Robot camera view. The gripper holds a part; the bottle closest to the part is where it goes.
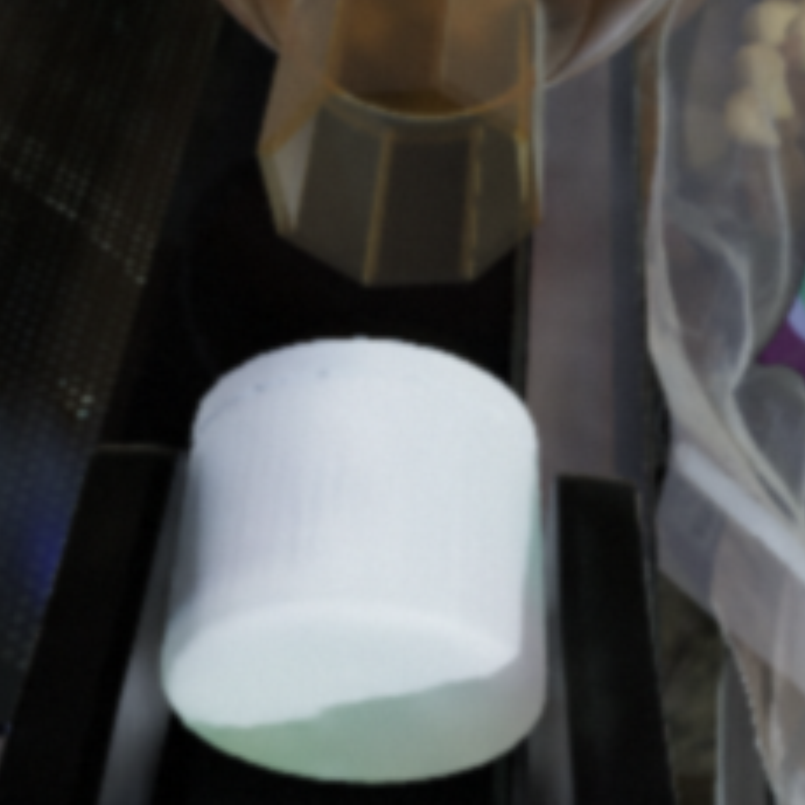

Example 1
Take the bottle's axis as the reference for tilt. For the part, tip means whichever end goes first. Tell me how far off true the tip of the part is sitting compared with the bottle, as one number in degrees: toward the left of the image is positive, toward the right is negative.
1.5°

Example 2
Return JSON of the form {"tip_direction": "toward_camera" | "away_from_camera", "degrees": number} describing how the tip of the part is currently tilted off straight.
{"tip_direction": "toward_camera", "degrees": 4.8}

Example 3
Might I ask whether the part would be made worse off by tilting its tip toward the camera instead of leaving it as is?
Yes

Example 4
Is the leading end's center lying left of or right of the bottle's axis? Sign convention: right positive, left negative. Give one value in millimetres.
0

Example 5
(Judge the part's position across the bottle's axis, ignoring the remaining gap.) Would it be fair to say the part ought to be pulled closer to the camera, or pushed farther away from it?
pulled

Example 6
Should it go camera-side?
Yes.

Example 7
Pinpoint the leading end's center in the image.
(365, 445)

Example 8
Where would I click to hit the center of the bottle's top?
(401, 188)

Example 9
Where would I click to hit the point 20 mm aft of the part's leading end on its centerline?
(345, 655)

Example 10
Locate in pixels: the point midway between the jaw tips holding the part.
(362, 531)

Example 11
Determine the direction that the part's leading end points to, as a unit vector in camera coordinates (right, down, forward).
[0.05, -0.75, 0.66]

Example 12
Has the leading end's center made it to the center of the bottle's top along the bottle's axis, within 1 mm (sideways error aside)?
no

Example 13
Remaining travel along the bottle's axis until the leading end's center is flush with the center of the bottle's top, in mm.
16 mm

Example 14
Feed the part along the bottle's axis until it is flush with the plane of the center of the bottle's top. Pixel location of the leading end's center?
(381, 311)

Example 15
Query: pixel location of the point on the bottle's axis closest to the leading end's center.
(384, 321)
